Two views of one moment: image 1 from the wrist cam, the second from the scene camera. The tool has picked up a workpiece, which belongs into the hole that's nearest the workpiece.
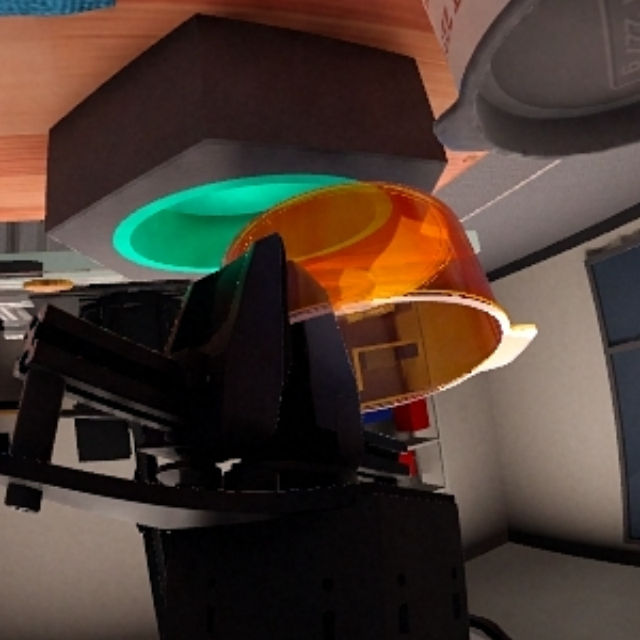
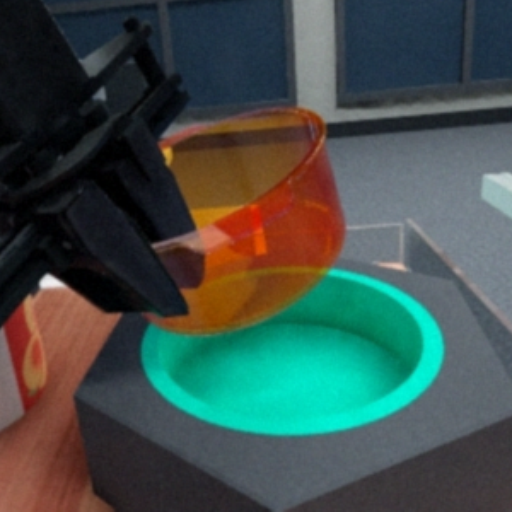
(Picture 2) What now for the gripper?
Swing the workpiece's back end 17 deg right and 9 deg away from the camera, pivoting on its leading end. Move the workpiece 1.3 cm right and 2.4 cm toward the camera. Then push it straight in.
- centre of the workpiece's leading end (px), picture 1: (343, 259)
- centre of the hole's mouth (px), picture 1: (254, 235)
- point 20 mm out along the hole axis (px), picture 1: (262, 293)
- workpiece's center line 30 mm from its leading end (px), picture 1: (359, 344)
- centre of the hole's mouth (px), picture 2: (285, 329)
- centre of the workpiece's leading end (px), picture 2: (241, 261)
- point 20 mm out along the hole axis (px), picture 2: (282, 273)
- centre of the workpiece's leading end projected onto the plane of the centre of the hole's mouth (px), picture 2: (244, 295)
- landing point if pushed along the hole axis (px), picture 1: (335, 219)
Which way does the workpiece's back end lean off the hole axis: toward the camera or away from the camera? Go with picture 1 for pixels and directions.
toward
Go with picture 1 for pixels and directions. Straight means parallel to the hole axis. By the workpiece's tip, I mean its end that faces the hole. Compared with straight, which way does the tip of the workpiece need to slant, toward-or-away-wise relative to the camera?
Toward the camera
